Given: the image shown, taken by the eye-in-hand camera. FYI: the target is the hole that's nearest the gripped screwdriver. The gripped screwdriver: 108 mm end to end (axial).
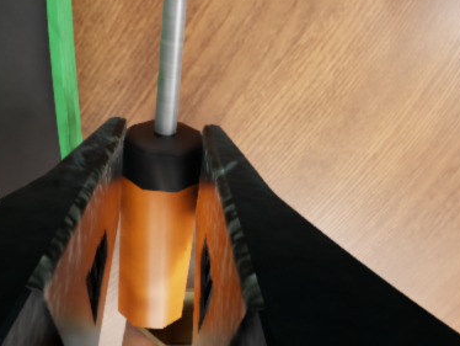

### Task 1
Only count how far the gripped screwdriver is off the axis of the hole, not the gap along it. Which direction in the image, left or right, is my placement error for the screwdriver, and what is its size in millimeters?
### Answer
Left, 9.2 mm
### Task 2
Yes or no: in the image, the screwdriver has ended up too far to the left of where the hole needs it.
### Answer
Yes
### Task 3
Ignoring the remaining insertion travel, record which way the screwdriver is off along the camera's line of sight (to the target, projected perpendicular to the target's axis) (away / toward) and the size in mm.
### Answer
Away, 3.0 mm
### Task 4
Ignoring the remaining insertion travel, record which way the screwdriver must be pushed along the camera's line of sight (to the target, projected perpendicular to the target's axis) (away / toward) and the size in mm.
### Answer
Toward, 3.0 mm
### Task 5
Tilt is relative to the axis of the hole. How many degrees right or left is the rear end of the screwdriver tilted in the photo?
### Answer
6° right.
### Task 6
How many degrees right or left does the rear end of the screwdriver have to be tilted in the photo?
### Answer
6° left.
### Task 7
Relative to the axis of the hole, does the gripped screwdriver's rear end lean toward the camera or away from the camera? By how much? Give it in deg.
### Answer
away, 1°
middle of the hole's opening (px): x=182, y=317
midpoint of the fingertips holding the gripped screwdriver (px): x=164, y=140
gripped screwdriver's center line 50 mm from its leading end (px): x=161, y=171
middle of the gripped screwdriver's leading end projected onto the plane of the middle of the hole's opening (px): x=150, y=311
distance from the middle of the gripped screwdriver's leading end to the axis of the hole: 0.0097 m
